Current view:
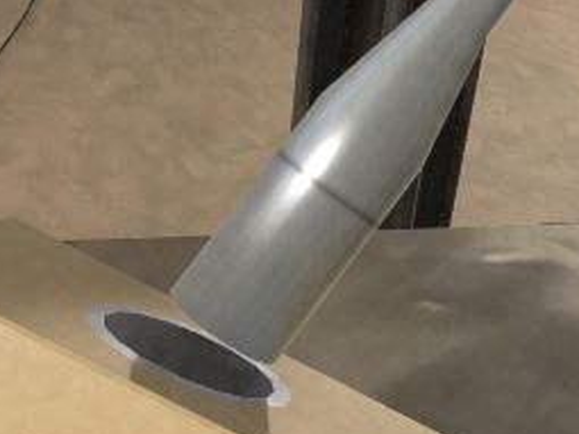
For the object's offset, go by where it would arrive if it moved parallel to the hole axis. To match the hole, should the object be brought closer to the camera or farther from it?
Closer
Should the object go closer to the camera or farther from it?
Closer
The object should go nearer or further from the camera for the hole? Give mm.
Nearer, 3.0 mm.
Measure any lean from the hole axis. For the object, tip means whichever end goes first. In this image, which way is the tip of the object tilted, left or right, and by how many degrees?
Left, 8.0 degrees
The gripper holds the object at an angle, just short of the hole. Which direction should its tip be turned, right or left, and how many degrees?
Right, 8.0 degrees
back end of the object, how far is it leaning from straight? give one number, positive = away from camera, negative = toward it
+3.1°
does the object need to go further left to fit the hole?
yes
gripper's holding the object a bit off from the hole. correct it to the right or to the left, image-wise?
to the left
